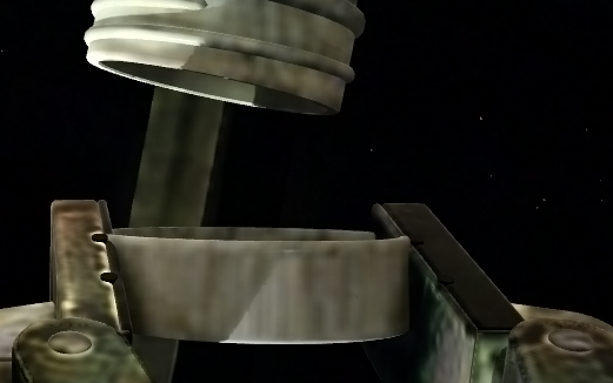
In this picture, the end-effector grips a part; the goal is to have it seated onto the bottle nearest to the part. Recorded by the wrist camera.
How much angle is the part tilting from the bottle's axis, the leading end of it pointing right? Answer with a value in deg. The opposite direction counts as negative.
-12

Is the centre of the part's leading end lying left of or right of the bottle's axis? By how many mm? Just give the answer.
right, 9 mm

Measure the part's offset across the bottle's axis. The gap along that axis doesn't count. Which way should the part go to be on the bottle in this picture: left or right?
left

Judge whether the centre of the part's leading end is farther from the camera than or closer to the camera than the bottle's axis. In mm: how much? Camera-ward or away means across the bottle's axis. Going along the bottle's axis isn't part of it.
closer, 6 mm

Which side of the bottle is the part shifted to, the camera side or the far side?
The camera side, 6 mm.
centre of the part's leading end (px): [249, 233]
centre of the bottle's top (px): [211, 87]
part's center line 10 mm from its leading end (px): [249, 312]
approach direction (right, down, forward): [0.22, -0.97, 0.09]
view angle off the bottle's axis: 85 deg
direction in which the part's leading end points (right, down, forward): [0.01, -1.00, 0.10]
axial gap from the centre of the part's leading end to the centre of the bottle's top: 18 mm
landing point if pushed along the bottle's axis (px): [277, 97]
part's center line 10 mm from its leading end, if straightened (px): [233, 310]
